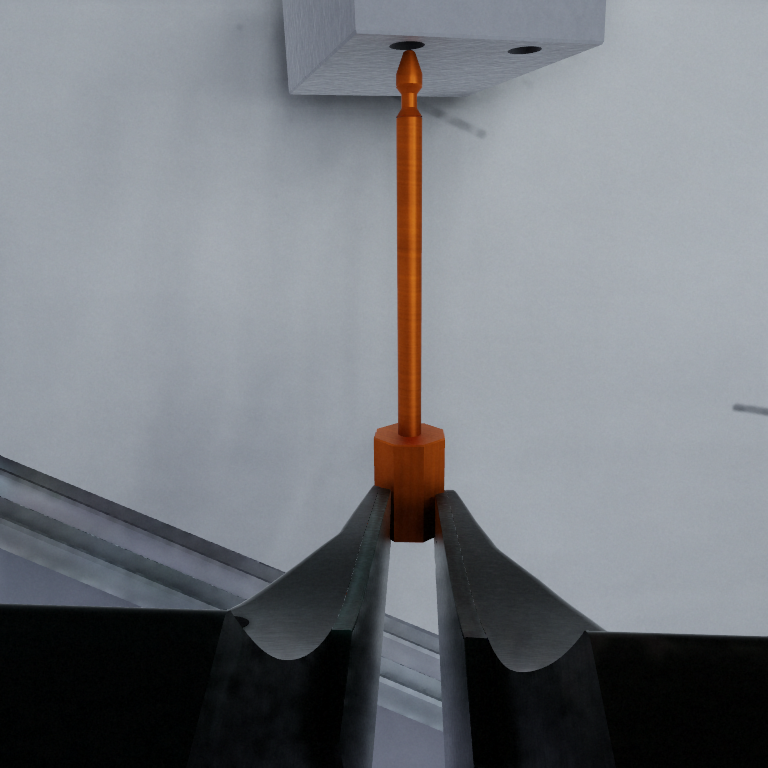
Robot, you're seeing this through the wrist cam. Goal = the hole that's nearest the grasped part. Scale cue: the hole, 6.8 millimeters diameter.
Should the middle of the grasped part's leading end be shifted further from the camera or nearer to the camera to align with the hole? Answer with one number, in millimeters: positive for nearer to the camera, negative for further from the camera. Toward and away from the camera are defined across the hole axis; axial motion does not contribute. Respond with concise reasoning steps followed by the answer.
Leading end at (409, 50), hole at (407, 45)
Gap along the axis ≈ 1.6 mm
Pushed straight in, it lands at (408, 41)
Its miss has a component of 4.0 px nearer to the camera
Scale that way ≈ 1.29 px/mm
Offset = 4.0 / 1.29 = 3.1 mm
Answer: -3.1

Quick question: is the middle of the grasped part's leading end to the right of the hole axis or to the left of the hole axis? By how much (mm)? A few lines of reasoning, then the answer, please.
Leading end at (409, 50), hole at (407, 45)
Gap along the axis ≈ 1.6 mm
Pushed straight in, it lands at (408, 41)
Its miss has a component of 2.0 px to the right
Scale that way ≈ 5.33 px/mm
Offset = 2.0 / 5.33 = 0.4 mm
Answer: 0.4 mm right

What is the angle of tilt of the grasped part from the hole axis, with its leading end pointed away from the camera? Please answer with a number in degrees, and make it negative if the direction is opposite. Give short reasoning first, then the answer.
Leading end at (409, 50)
50 mm back along its center line: (409, 317)
If it were straight, that would be at (415, 316)
The difference has a component of 0.8 px nearer to the camera
At about 0.81 px/mm, that's 0.8 / 0.81 = 1.0 mm
Its tail end leans asin(1.0 / 50) = 1° that way, so its leading end points further from the camera
Answer: 1

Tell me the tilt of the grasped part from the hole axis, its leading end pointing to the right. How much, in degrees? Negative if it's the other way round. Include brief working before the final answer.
Leading end at (409, 50)
50 mm back along its center line: (409, 317)
If it were straight, that would be at (415, 316)
The difference has a component of 6.4 px to the left
At about 4.86 px/mm, that's 6.4 / 4.86 = 1.3 mm
Its tail end leans asin(1.3 / 50) = 1° that way, so its leading end points to the right
Answer: 1
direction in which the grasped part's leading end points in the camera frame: [-0.01, -0.97, -0.25]
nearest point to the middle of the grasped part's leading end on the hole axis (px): (407, 54)
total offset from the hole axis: 3.2 mm
